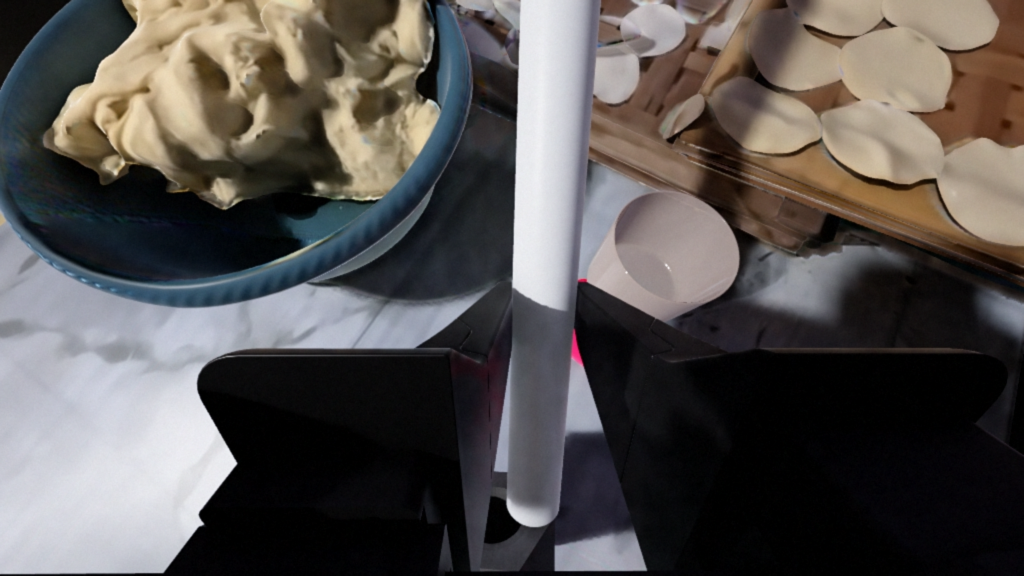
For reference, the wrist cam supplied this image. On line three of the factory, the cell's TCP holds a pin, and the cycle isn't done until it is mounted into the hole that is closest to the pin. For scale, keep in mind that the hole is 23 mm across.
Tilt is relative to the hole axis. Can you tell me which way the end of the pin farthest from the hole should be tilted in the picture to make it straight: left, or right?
Left
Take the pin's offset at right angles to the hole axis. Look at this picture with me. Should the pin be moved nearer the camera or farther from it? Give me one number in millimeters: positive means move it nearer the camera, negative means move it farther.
+2 mm
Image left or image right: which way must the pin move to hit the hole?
Image left
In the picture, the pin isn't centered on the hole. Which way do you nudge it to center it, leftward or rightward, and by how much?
Leftward, 15 mm
